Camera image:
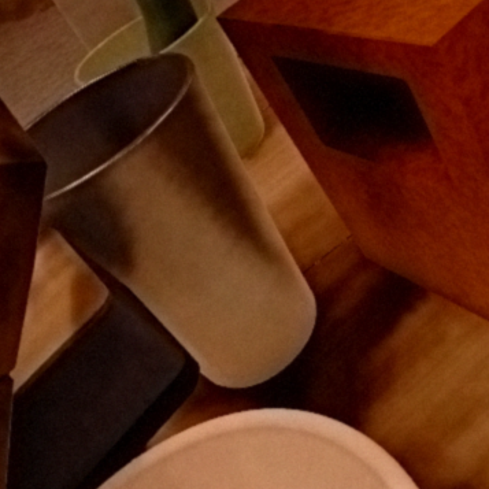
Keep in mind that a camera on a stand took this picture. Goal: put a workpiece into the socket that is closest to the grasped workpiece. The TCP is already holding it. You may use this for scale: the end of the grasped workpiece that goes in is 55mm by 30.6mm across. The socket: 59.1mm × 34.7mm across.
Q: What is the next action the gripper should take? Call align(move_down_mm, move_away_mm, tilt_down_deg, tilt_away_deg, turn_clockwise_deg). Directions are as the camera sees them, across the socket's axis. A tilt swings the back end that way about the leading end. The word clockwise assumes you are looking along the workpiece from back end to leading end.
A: align(6.9, -9.4, -4, -3, 1)
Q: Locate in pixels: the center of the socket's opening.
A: [357, 118]
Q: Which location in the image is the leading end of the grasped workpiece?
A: [123, 291]
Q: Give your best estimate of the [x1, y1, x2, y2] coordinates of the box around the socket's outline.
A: [269, 54, 457, 190]
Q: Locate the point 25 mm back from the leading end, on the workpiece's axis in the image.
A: [39, 375]
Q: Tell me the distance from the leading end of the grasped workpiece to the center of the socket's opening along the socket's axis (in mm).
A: 72 mm
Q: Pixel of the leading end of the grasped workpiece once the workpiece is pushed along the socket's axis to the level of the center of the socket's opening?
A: [330, 108]
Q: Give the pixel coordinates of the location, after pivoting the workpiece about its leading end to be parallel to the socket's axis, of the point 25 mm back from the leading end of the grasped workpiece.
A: [33, 370]
